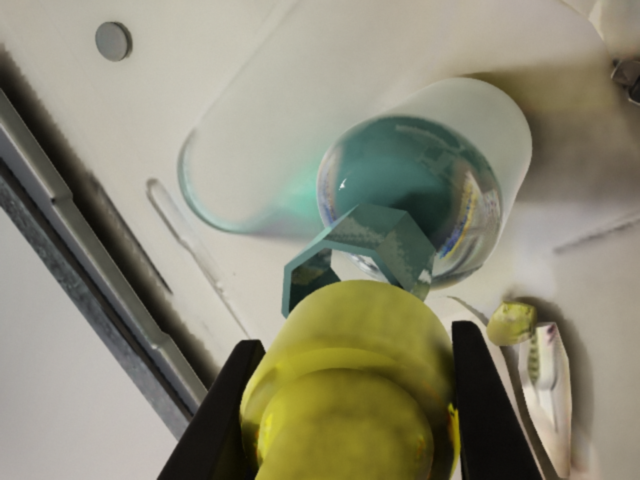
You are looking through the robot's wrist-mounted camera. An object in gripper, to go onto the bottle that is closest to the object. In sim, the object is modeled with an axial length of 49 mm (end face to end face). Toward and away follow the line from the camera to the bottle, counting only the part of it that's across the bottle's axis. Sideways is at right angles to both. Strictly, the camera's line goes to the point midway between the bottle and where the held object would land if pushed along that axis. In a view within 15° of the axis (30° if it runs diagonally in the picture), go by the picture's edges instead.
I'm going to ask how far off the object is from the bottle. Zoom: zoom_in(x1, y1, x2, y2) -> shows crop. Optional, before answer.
zoom_in(160, 90, 550, 480)
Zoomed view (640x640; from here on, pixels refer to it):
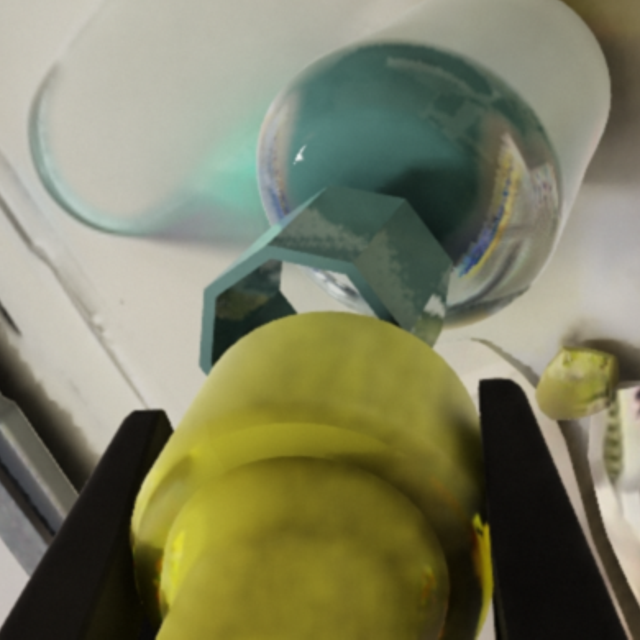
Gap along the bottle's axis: 9.1 mm
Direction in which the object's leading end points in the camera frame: [0.16, -0.23, 0.96]
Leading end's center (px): [337, 451]
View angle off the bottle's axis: 31°
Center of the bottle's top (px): [299, 351]
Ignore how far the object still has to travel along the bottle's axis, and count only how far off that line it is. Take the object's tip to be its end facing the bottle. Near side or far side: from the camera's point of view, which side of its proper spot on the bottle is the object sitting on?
Far side
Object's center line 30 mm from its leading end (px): [294, 618]
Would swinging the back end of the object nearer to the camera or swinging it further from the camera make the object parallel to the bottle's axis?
Further
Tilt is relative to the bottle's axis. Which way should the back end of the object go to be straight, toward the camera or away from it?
Away from the camera, by 11°.
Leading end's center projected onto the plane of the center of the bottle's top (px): [362, 408]
